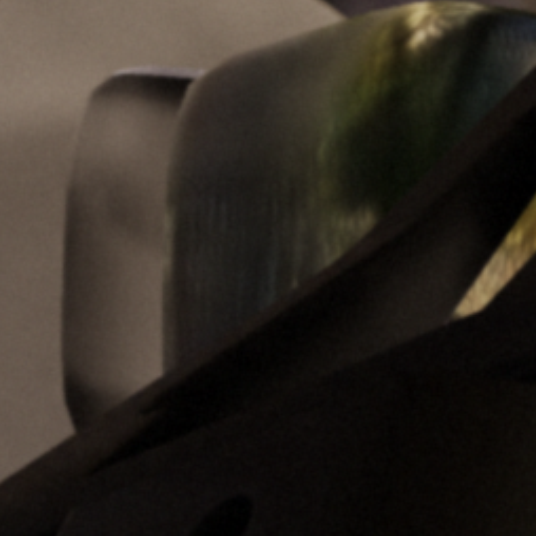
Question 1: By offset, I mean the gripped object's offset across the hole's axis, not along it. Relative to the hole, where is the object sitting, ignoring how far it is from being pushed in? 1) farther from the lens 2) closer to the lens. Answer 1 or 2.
1
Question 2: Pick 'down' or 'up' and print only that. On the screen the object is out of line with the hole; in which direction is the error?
up
